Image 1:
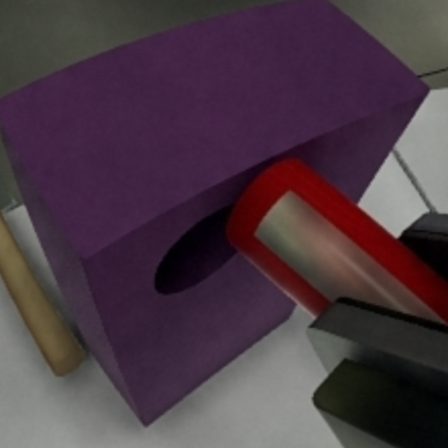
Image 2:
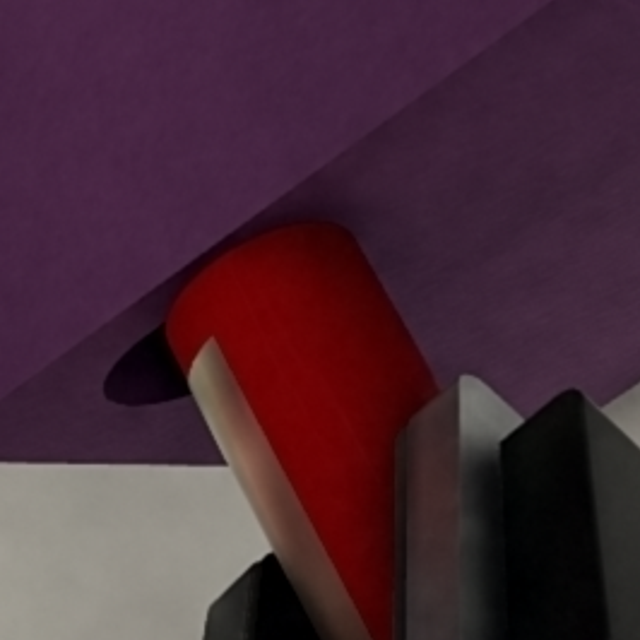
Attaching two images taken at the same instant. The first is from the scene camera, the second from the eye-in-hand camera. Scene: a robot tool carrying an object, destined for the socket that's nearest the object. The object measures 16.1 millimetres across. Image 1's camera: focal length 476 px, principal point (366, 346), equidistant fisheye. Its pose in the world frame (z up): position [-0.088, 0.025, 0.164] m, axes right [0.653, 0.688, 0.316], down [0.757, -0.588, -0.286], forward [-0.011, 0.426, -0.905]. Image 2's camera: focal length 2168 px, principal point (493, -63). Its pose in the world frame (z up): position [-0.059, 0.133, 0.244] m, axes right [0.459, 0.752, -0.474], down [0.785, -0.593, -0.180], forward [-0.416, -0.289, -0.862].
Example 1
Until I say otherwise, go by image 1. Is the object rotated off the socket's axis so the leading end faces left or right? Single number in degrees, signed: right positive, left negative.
-8
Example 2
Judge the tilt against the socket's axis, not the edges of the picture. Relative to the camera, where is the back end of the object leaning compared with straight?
Toward the camera
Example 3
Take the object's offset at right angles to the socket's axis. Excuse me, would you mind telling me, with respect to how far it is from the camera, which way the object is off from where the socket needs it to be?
Too near the camera
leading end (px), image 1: (264, 201)
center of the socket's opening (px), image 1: (208, 249)
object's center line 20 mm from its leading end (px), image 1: (365, 287)
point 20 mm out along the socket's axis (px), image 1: (288, 347)
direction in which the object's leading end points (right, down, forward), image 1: [-0.75, -0.66, 0.06]
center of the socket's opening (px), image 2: (223, 338)
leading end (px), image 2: (260, 287)
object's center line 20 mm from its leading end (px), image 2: (379, 505)
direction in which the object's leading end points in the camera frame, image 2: [-0.48, -0.70, 0.53]
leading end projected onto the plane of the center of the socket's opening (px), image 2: (253, 272)
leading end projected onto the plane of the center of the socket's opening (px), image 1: (259, 195)
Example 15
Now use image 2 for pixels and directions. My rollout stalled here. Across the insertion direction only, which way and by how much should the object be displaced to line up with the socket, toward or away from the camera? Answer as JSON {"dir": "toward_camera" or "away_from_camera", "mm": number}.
{"dir": "away_from_camera", "mm": 11}
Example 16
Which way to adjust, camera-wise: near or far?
Far.
